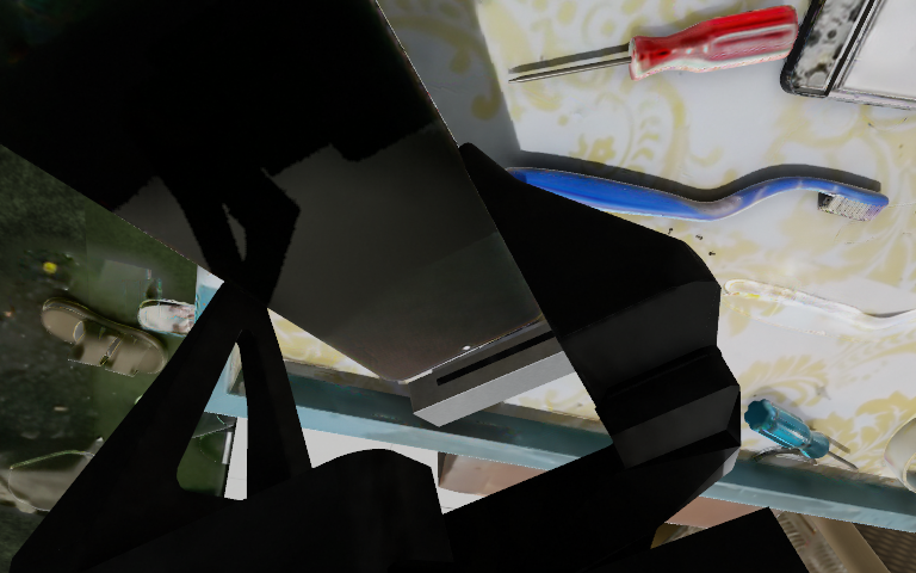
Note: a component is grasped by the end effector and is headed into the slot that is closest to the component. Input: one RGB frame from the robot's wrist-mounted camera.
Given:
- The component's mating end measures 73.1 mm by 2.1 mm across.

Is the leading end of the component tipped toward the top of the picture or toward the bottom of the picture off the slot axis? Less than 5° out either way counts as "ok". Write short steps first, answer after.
Leading end at x=470, y=349
50 mm back along its center line: x=413, y=294
If it were straight, that would be at x=413, y=297
The difference has a component of 3.0 px toward the top of the picture
At about 2.67 px/mm, that's 3.0 / 2.67 = 1.1 mm
Its back end leans asin(1.1 / 50) = 1° that way, so its leading end points toward the bottom of the picture
Final answer: ok
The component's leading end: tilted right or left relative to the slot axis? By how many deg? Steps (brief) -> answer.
Leading end at x=470, y=349
50 mm back along its center line: x=413, y=294
If it were straight, that would be at x=413, y=297
The difference has a component of 0.7 px right
At about 2.73 px/mm, that's 0.7 / 2.73 = 0.3 mm
Its back end leans asin(0.3 / 50) = 0° that way
Final answer: 0°
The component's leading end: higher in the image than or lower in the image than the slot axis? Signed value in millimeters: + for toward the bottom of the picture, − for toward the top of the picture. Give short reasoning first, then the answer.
Leading end at x=470, y=349, slot at x=507, y=353
Gap along the axis ≈ 31.5 mm
Pushed straight in, it lands at x=495, y=373
Its miss has a component of 18.2 px toward the bottom of the picture
Scale that way ≈ 2.04 px/mm
Offset = 18.2 / 2.04 = 8.9 mm
Final answer: 8.9
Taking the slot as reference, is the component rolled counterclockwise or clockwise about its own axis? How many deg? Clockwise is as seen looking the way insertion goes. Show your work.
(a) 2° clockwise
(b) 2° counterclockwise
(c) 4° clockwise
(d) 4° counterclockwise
Across its leading end, its midline runs from x=405, y=379 to x=538, y=318
Matched to the slot, that would run from x=404, y=377 to x=539, y=320
So it's rolled about 2° counterclockwise
Final answer: b
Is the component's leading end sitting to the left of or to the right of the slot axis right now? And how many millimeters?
left, 6.0 mm
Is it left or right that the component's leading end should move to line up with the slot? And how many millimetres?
right, 6.0 mm
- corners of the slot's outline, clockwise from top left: x=436, y=379, x=580, y=317, x=583, y=324, x=437, y=386
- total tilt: 1°
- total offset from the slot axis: 10.7 mm
